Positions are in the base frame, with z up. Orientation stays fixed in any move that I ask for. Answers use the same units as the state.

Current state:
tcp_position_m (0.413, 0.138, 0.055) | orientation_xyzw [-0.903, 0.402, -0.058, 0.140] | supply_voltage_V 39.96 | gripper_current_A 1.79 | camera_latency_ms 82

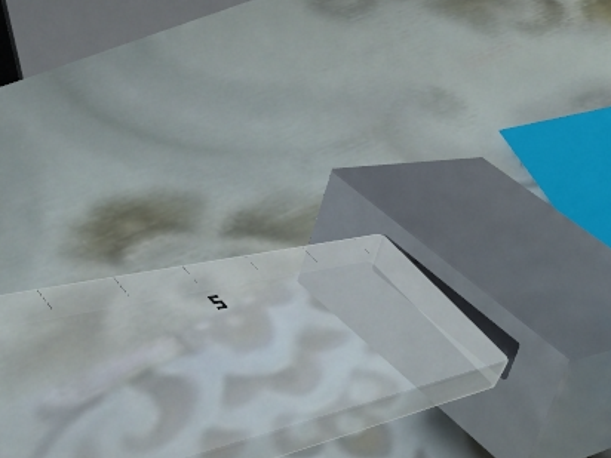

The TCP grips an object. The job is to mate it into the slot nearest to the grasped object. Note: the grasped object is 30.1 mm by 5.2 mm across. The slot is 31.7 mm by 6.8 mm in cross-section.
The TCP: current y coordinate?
0.138
